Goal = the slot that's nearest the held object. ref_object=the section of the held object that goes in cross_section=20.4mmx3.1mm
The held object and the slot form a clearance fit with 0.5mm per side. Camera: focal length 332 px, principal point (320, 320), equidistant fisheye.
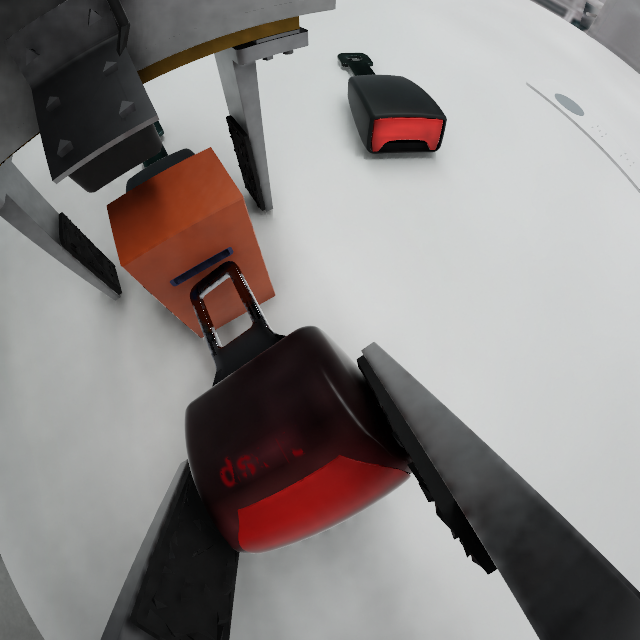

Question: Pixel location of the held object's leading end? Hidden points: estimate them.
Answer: (210, 275)
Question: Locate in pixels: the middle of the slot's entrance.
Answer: (201, 266)
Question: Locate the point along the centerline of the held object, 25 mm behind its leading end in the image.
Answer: (235, 330)
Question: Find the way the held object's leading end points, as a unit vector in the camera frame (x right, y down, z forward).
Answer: [-0.48, -0.75, 0.45]
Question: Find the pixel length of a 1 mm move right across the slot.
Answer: 2.9
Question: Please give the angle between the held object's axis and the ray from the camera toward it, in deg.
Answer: 47.2
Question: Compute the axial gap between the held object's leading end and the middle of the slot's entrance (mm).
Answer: 2
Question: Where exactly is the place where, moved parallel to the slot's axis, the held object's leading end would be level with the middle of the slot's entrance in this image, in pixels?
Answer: (208, 271)
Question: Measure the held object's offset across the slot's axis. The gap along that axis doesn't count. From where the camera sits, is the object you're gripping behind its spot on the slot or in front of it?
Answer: Behind
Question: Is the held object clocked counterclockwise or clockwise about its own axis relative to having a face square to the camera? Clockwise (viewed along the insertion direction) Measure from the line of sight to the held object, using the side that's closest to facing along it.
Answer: Counterclockwise
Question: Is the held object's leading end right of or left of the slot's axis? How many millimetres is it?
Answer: 2 mm right
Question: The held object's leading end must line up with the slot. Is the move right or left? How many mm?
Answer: 2 mm left
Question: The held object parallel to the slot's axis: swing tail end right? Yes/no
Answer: Yes
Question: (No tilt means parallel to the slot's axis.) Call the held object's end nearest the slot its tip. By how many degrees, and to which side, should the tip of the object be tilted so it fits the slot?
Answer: 2.3° to the left
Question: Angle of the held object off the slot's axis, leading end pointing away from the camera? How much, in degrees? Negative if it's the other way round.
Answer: 9.2
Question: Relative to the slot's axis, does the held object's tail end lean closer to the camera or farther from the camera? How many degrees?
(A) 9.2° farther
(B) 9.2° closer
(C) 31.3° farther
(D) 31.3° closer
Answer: B
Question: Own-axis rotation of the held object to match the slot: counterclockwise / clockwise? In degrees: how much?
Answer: 12.9° clockwise
